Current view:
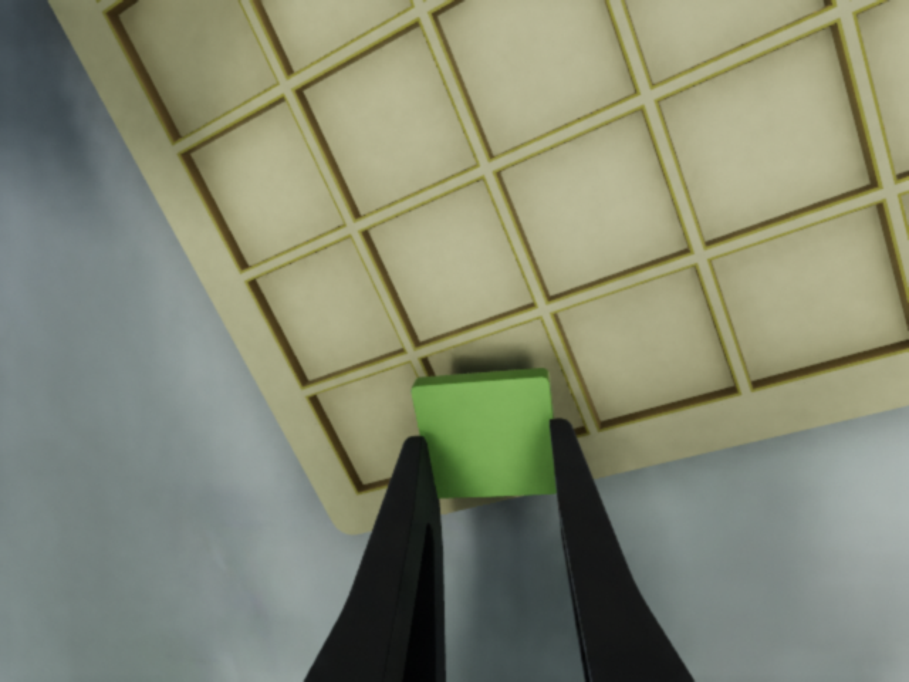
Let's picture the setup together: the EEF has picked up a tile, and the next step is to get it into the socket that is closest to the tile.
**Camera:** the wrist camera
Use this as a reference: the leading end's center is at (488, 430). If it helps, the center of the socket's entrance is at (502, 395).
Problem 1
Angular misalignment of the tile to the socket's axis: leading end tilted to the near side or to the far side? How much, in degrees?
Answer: 1° to the near side

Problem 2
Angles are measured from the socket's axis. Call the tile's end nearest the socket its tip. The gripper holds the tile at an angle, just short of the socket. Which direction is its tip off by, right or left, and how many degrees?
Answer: Left, 7 degrees

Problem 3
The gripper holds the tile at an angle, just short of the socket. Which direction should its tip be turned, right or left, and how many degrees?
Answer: Right, 7 degrees

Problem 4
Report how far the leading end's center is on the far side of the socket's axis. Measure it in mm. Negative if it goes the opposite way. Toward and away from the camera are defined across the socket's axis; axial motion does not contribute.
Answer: 1.8

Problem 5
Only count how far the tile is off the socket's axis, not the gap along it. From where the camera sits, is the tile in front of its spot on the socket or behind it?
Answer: behind

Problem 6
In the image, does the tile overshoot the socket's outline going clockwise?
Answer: Yes.

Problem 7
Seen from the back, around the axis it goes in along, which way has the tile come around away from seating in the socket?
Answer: Clockwise

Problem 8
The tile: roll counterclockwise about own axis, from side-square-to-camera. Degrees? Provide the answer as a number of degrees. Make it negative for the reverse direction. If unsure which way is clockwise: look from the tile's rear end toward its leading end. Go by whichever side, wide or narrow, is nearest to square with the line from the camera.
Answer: 16
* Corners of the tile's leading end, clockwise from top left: (413, 376), (549, 366), (561, 482), (435, 487)
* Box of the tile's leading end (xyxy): [413, 366, 561, 487]
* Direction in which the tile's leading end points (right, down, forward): [0.14, -0.40, 0.90]
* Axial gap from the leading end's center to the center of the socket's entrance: 11.8 mm
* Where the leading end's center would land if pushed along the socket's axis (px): (500, 402)
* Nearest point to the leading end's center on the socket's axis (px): (491, 422)
